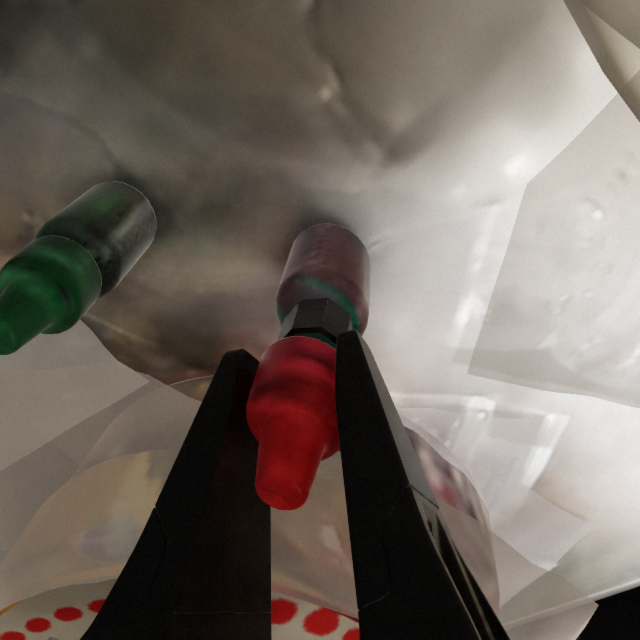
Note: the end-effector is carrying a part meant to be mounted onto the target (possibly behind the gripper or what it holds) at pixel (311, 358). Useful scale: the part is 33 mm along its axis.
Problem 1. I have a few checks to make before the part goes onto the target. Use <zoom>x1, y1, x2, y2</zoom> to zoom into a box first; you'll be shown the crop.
<zoom>200, 280, 440, 520</zoom>
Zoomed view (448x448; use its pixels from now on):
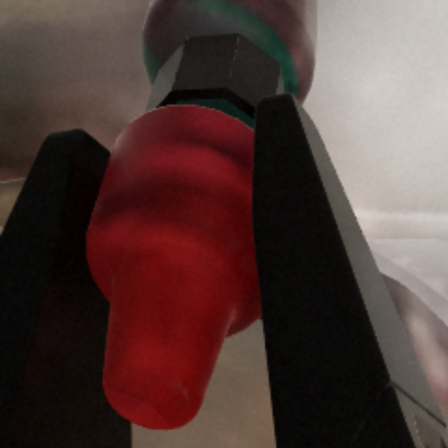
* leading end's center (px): (200, 176)
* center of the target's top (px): (208, 146)
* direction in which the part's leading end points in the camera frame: [0.16, -0.54, 0.82]
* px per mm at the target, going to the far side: 6.9
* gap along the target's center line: 4.0 mm
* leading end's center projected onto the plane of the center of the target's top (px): (205, 156)
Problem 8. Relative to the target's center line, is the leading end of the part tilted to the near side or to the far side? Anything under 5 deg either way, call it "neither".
neither
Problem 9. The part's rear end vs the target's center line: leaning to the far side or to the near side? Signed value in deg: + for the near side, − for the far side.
-3
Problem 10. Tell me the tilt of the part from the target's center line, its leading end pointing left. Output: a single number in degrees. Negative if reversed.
-1
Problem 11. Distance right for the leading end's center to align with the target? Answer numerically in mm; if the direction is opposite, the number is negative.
0.1
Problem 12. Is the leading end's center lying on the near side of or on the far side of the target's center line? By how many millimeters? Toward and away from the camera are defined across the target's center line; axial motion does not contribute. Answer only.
far side, 1.6 mm
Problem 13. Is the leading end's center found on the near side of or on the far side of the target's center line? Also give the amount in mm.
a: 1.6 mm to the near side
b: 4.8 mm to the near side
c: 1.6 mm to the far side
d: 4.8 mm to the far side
c
